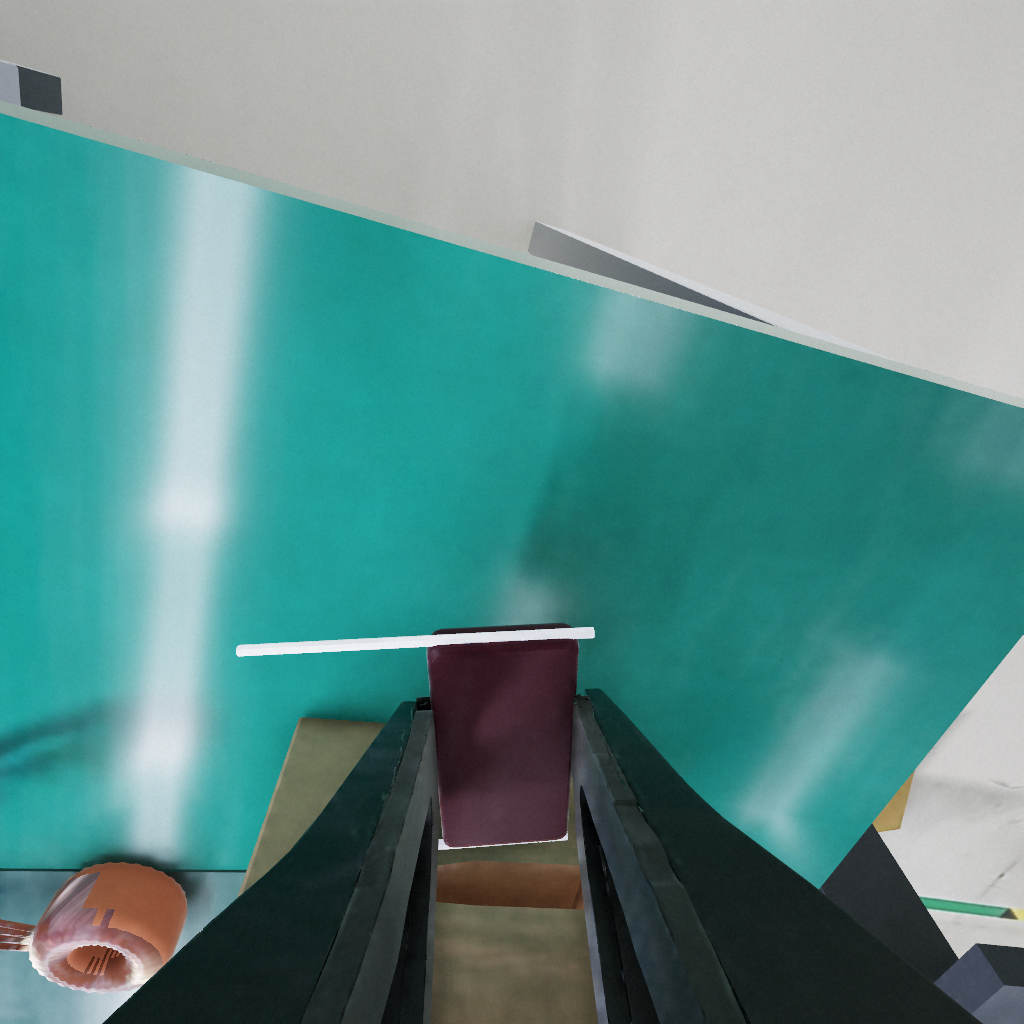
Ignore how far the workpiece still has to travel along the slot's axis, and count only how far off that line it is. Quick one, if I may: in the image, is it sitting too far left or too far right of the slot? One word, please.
left
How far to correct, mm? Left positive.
-6.1 mm
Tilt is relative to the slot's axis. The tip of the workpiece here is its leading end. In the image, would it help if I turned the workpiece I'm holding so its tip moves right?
No
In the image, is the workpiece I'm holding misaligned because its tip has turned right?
Yes
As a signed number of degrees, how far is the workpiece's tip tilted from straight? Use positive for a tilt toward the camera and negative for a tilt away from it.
+2°
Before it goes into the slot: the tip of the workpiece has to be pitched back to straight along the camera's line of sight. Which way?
Away from the lens
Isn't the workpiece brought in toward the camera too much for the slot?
Yes
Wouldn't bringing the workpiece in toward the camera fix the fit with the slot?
No
